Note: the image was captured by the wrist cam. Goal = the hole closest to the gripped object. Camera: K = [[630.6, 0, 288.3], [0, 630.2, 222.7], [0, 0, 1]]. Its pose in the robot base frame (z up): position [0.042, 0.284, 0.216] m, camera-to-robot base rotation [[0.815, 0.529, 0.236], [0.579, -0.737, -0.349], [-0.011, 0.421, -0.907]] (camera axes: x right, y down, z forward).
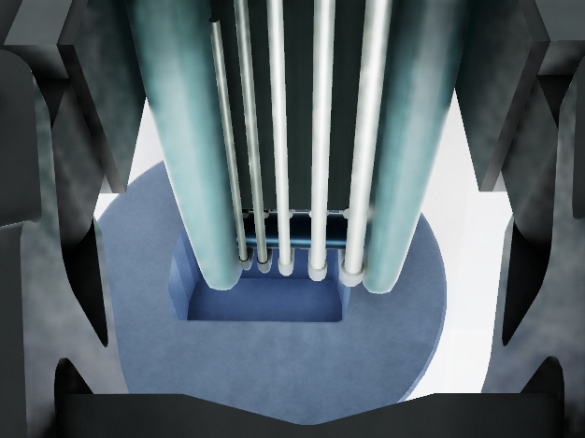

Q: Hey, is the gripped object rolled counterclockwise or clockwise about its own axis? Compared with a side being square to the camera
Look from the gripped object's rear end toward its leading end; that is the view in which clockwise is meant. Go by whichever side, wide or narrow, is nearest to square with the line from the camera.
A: Clockwise

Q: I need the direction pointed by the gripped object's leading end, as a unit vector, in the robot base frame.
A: [0.54, -0.74, -0.39]
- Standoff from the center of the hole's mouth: 19.1 mm
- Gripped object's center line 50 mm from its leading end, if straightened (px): (303, 82)
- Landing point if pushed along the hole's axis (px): (300, 310)
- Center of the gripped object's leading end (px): (301, 268)
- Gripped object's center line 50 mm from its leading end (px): (300, 47)

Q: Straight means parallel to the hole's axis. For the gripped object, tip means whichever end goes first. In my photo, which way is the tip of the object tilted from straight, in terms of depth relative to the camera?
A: Toward the camera

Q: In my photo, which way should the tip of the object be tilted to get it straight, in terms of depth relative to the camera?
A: Away from the camera

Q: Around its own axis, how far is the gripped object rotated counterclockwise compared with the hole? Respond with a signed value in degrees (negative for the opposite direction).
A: -1

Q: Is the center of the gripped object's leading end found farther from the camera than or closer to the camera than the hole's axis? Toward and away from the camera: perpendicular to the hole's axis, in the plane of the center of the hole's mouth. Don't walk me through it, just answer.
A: Closer

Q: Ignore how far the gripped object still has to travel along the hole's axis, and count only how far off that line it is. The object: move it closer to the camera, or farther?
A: Farther
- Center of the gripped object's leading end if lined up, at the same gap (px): (255, 226)

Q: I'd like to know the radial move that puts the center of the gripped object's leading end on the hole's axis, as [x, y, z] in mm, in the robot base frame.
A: [-10.7, -1.2, -8.6]
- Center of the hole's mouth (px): (259, 271)
